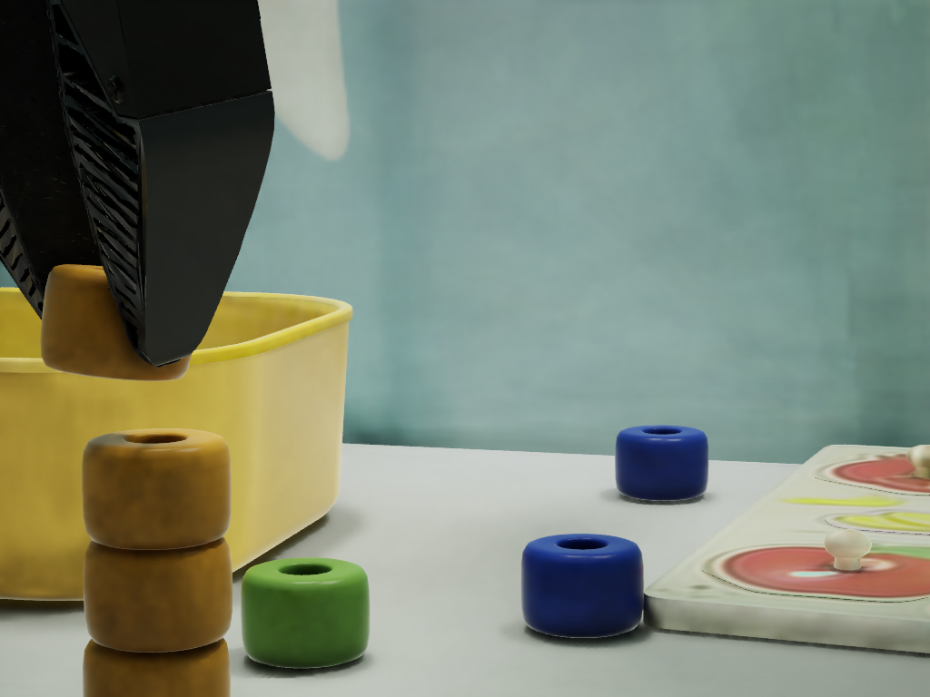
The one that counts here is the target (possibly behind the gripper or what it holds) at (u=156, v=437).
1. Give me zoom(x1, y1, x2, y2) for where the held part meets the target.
zoom(0, 190, 350, 540)
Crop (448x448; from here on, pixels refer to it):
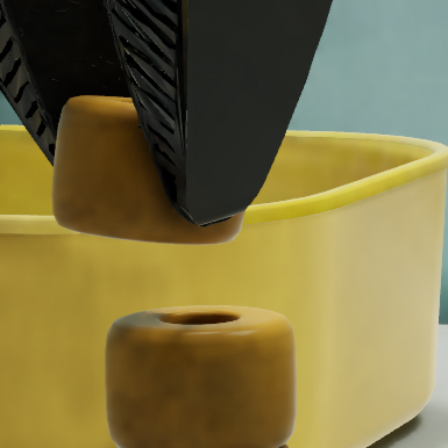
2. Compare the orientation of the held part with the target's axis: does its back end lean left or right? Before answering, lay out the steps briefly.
Lower end at [145, 234]
10 mm back along its center line: [152, 166]
If it were straight, that would be at [143, 166]
The difference has a component of 8.3 px right
At about 6.97 px/mm, that's 8.3 / 6.97 = 1.2 mm
Its back end leans asin(1.2 / 10) = 7° that way, so its lower end points left
=> Right
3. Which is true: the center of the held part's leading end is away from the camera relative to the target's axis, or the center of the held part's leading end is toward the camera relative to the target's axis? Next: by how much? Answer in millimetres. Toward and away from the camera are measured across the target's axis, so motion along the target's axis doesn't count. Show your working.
Lower end at [145, 234], target at [200, 317]
Gap along the axis ≈ 12.9 mm
Pushed straight on, it lands at [147, 322]
Its miss has a component of 3.4 px toward the camera
Scale that way ≈ 1.09 px/mm
Offset = 3.4 / 1.09 = 3.1 mm
=> Toward, 3.1 mm
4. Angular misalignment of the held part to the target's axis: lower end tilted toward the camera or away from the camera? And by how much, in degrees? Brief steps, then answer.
Lower end at [145, 234]
10 mm back along its center line: [152, 166]
If it were straight, that would be at [143, 166]
The difference has a component of 0.3 px away from the camera
At about 0.74 px/mm, that's 0.3 / 0.74 = 0.4 mm
Its back end leans asin(0.4 / 10) = 2° that way, so its lower end points toward the camera
=> Toward, 2 deg
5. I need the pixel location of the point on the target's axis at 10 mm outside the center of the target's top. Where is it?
[198, 250]
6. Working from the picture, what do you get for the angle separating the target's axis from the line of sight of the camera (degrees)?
81 deg
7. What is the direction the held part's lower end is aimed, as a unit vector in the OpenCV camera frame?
[-0.11, 0.99, 0.07]
